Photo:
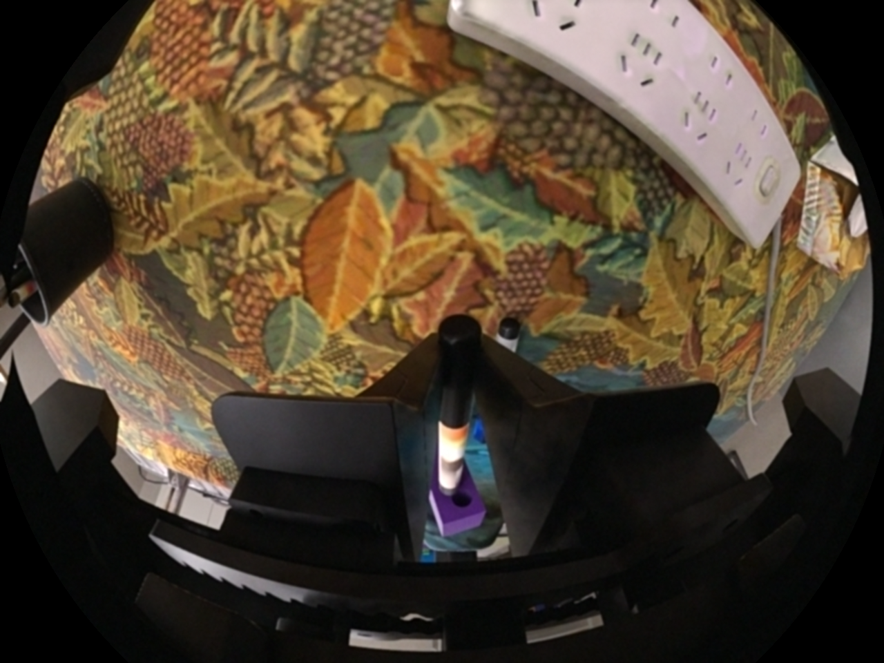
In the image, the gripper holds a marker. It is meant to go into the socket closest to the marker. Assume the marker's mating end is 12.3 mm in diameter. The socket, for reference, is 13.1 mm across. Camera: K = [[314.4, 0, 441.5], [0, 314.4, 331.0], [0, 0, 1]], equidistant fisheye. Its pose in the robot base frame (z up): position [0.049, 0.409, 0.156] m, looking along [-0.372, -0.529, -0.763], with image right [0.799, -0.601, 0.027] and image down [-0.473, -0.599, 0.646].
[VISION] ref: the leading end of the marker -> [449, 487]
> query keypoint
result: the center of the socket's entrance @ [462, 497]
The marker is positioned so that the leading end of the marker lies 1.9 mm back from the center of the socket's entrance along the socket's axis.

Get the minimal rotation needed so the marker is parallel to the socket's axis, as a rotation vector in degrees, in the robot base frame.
[-1, 1, 0]
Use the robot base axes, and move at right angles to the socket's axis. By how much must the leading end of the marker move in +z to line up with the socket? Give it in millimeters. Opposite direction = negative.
+6.5
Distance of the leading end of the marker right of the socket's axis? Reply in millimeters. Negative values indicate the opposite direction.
-8.7
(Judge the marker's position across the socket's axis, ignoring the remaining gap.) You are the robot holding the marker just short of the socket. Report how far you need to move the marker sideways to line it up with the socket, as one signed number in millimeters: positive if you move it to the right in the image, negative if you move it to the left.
+8.7 mm
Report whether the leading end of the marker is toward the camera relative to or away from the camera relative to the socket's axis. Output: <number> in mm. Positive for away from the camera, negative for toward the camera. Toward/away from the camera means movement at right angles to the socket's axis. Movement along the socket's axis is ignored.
+5.3
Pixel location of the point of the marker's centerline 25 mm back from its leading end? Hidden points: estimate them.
[450, 472]
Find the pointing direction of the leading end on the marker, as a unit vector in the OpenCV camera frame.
[-0.01, 0.75, 0.66]
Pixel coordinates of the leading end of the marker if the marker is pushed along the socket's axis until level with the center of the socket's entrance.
[449, 488]
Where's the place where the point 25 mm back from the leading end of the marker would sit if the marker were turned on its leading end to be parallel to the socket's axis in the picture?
[449, 472]
